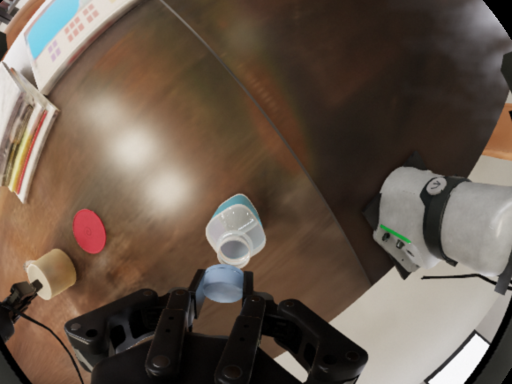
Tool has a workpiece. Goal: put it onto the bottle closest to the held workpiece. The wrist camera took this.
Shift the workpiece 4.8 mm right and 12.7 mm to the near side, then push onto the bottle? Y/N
No. Swing the workpiece's back end 25° to the near side, pivoting on its leading end. Then make that move, and guide it straight on.
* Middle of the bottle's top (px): [233, 255]
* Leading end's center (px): [224, 276]
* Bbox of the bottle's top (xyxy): [217, 239, 250, 270]
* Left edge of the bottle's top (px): [217, 252]
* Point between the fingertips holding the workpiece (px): [224, 281]
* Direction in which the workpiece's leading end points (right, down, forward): [0.03, -0.57, 0.82]
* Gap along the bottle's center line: 13.6 mm
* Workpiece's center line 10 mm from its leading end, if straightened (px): [223, 282]
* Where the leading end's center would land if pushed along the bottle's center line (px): [226, 268]
